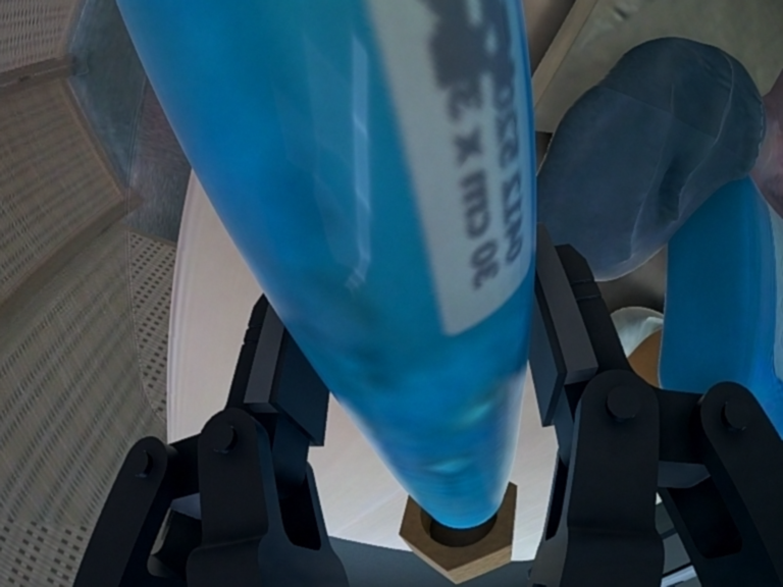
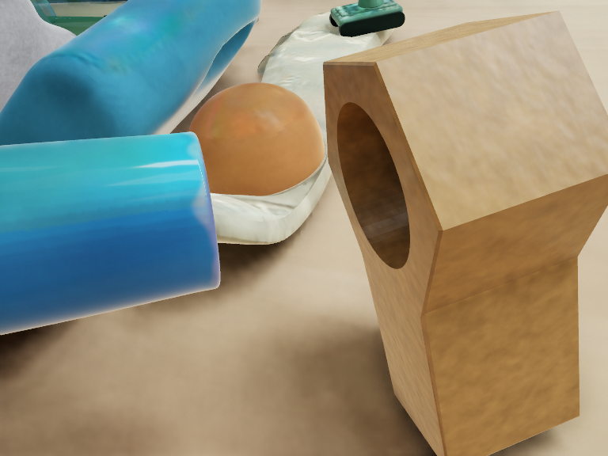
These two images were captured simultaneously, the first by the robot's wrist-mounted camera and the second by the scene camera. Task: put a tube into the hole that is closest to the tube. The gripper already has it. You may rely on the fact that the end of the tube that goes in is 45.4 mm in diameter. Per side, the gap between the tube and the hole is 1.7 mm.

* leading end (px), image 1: (463, 489)
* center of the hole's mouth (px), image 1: (458, 511)
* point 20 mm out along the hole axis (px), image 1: (455, 500)
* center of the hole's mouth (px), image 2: (369, 187)
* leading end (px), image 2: (207, 210)
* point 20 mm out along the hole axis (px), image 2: (303, 208)
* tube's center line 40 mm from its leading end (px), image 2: (51, 233)
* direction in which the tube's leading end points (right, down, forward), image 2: [0.96, -0.15, 0.24]
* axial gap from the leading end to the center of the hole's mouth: 45.2 mm
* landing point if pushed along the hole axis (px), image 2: (358, 163)
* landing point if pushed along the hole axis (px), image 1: (470, 516)

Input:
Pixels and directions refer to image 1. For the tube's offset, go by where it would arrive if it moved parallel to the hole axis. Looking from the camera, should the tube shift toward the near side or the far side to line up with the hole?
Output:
Far side

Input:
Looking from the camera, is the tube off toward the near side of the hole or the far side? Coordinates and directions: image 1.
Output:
Near side

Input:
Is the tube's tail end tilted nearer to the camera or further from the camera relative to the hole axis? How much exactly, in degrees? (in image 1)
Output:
nearer, 10 deg

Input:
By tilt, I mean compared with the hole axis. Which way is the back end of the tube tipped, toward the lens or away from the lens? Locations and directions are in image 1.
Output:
Toward the lens

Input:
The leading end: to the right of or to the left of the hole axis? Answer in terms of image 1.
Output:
right

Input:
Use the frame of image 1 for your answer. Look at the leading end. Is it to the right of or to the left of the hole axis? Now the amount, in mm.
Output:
right, 5.9 mm
